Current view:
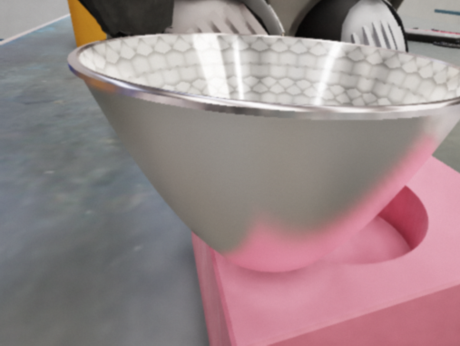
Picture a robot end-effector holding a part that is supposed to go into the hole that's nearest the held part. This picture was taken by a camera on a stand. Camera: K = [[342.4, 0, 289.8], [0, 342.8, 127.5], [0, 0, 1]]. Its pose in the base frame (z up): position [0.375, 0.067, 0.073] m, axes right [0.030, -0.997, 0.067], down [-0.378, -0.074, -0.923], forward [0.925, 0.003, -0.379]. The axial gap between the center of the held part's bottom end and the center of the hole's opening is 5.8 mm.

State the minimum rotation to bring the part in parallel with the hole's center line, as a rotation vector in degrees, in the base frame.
[0, -2, 0]
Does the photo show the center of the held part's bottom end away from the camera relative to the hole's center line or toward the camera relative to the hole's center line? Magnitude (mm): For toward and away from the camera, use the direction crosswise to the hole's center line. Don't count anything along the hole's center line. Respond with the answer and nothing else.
Toward, 24.0 mm
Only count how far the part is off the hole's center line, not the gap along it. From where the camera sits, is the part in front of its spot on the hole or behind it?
in front
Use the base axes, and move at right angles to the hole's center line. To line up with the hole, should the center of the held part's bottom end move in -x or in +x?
+x
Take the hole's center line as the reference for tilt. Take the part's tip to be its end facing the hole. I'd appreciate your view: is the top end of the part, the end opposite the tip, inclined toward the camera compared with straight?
No
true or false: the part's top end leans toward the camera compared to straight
false
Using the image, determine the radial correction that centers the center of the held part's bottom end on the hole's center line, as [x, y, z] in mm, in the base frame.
[22.6, -18.5, 0.0]
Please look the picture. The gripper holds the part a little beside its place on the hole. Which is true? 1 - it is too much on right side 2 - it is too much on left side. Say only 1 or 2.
2
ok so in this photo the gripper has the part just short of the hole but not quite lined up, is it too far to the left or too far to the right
too far to the left
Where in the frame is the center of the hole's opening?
(336, 198)
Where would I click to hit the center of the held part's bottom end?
(271, 226)
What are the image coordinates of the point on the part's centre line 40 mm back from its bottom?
(282, 59)
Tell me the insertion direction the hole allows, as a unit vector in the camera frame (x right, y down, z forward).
[-0.07, 0.92, 0.38]
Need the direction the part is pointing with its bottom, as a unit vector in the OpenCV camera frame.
[-0.07, 0.94, 0.35]
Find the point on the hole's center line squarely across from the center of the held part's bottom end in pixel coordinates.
(338, 182)
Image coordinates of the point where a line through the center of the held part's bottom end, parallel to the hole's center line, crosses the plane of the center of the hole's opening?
(270, 245)
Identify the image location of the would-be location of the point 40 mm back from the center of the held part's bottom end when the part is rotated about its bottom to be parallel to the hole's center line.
(281, 60)
